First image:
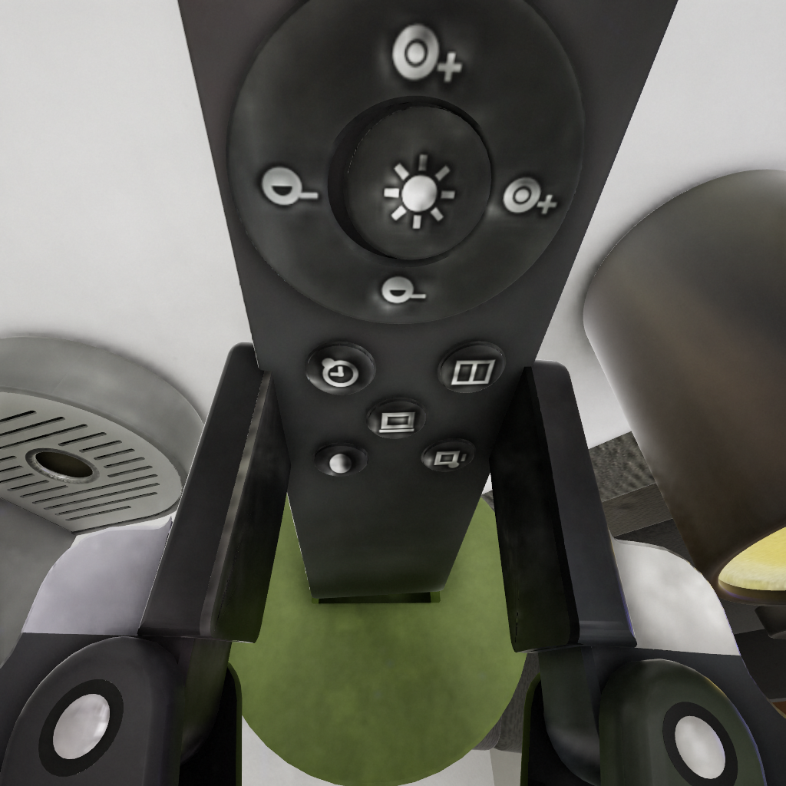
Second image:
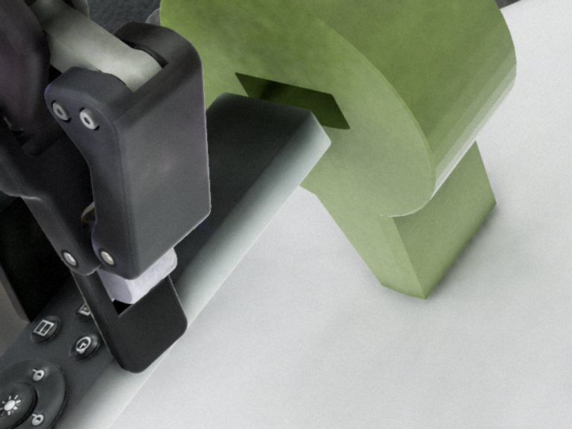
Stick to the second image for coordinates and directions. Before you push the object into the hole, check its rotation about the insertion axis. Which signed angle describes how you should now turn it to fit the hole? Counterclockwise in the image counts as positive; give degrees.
-3°
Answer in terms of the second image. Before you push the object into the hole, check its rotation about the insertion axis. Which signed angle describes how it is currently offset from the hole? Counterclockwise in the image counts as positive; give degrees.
+3°
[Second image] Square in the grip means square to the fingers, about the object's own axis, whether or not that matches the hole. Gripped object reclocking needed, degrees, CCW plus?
-5°
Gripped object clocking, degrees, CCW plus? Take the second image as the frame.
+5°
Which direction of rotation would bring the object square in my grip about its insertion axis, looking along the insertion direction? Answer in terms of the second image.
Clockwise
